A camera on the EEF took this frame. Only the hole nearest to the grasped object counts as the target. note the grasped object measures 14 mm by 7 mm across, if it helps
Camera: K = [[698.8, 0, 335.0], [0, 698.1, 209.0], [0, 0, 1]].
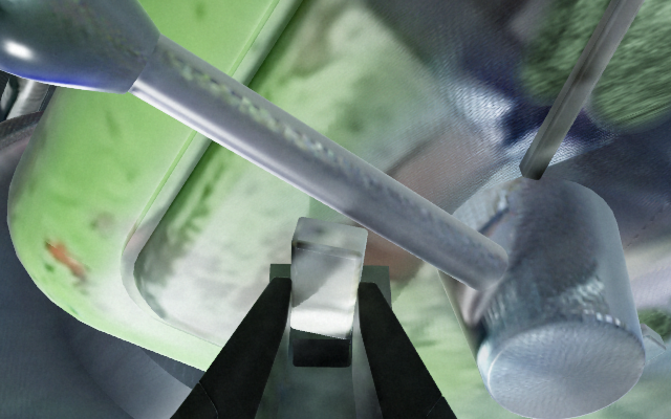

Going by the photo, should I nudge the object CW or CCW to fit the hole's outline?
Nudge it 12.1° CCW.

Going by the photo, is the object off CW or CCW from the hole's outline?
It's off 12.1° CW.

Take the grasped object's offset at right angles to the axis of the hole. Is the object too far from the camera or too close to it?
Too close to the camera, by 6 mm.

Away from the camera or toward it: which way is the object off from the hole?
toward

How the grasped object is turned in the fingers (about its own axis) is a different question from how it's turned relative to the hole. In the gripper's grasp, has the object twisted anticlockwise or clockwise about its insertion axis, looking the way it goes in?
Clockwise
